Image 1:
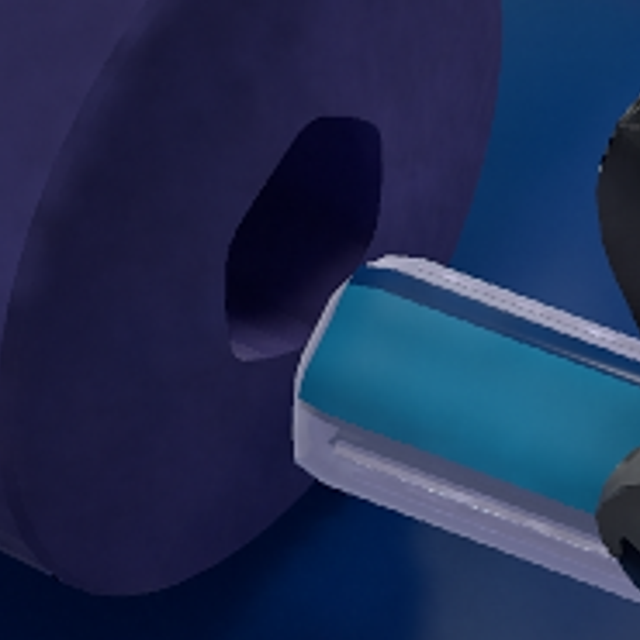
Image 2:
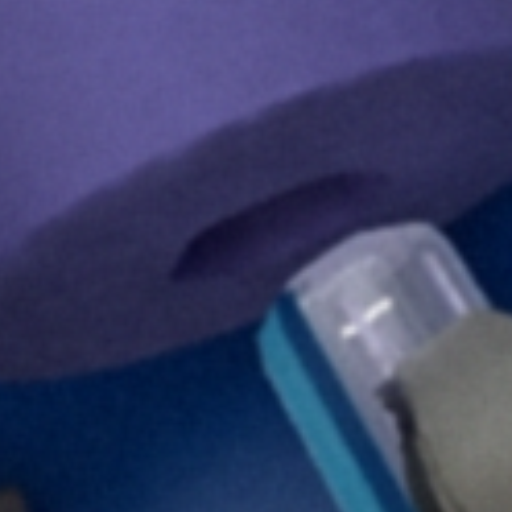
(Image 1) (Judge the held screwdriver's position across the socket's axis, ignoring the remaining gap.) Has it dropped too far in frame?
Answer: Yes
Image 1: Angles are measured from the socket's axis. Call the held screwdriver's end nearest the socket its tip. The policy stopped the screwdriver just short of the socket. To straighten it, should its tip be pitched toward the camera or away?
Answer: Its tip should be pitched away from the camera.
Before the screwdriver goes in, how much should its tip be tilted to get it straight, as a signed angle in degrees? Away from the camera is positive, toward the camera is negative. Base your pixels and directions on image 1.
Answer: +8°
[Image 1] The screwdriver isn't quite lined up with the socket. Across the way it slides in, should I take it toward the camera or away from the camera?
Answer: toward
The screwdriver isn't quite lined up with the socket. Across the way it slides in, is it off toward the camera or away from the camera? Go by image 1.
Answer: away
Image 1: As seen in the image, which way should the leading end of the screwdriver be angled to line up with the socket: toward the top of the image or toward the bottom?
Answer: top
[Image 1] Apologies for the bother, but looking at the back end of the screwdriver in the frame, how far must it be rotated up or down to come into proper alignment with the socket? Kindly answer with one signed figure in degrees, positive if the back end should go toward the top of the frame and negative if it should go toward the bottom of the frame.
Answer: -4°
